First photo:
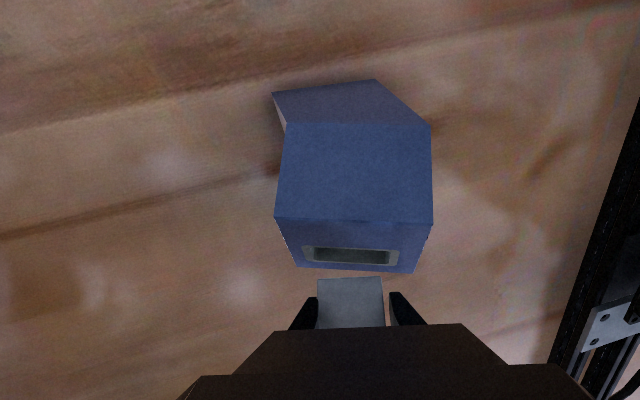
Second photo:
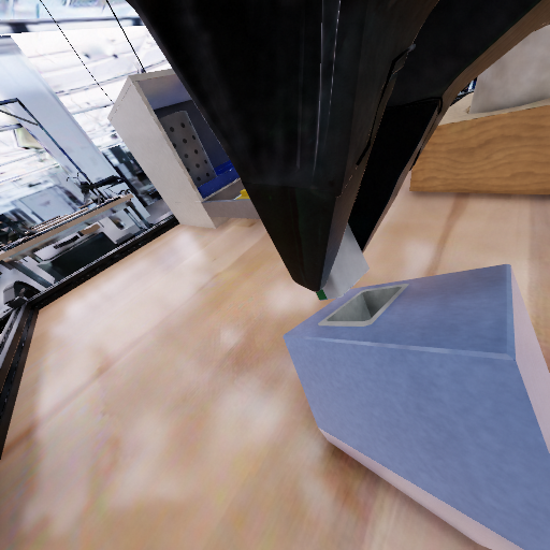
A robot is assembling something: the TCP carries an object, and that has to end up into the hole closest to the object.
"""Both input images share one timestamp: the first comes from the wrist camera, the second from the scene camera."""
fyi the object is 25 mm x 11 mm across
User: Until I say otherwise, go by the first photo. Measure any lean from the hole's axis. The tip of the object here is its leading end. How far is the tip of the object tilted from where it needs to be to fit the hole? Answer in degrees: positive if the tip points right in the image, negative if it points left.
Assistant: -7°
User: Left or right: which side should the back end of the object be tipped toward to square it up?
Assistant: Left
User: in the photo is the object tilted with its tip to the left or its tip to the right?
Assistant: left
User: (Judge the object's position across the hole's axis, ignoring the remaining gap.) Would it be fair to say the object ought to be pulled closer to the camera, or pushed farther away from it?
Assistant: pulled
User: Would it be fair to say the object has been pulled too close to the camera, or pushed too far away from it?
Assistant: pushed
